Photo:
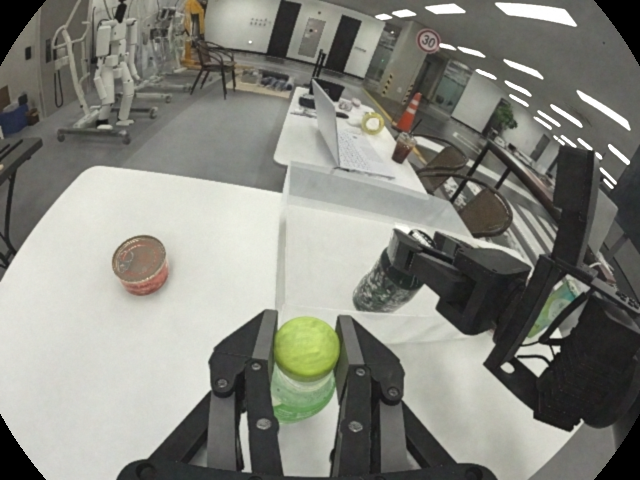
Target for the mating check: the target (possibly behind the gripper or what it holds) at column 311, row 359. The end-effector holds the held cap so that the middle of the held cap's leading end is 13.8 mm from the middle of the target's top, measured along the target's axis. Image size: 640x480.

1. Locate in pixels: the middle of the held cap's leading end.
(305, 352)
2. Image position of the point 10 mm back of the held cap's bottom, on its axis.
(306, 345)
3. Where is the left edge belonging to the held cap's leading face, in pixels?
(273, 350)
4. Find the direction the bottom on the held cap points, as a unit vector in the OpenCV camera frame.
[-0.10, 0.71, 0.70]
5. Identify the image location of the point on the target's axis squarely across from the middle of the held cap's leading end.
(318, 351)
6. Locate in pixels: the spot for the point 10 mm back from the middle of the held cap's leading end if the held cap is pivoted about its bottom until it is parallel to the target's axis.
(310, 345)
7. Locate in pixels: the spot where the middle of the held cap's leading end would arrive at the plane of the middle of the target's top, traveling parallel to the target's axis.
(299, 360)
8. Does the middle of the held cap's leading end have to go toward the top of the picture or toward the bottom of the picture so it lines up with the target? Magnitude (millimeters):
1.0 mm up
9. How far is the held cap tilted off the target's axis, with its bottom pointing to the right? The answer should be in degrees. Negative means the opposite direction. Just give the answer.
10
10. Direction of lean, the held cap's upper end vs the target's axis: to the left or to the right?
Left
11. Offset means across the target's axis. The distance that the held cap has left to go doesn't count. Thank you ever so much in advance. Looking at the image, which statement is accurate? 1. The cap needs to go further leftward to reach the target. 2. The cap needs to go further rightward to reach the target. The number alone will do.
2
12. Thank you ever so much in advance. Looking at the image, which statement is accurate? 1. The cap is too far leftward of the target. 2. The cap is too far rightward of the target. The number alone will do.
1
